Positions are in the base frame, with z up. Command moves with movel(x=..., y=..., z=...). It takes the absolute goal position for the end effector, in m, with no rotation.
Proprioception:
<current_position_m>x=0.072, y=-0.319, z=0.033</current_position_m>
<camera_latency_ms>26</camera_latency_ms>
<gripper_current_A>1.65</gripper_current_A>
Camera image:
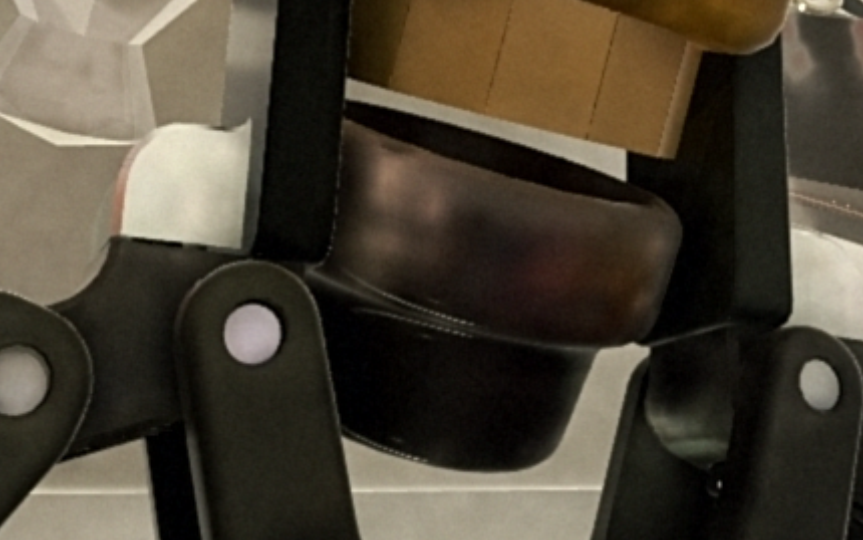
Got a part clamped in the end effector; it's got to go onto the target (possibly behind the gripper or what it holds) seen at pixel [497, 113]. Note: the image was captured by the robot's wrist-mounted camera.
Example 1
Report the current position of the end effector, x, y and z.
x=0.072, y=-0.319, z=0.033

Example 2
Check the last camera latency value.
26 ms
